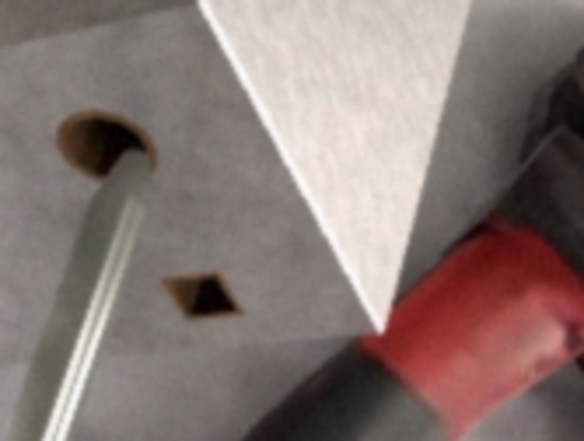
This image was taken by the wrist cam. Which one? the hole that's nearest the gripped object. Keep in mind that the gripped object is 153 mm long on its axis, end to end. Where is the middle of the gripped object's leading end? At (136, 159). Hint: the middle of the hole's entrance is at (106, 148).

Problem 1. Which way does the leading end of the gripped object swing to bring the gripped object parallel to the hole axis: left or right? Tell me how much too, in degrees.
right, 1°
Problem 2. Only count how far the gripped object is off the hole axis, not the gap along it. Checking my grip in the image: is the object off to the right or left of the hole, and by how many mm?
Right, 3 mm
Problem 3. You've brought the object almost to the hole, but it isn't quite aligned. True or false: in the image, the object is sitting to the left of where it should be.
False
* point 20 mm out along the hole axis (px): (34, 334)
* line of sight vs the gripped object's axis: 50°
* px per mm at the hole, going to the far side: 7.8
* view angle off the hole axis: 50°
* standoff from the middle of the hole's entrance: 0.002 m
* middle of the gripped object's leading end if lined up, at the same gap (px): (98, 169)
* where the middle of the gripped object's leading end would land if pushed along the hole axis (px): (144, 138)
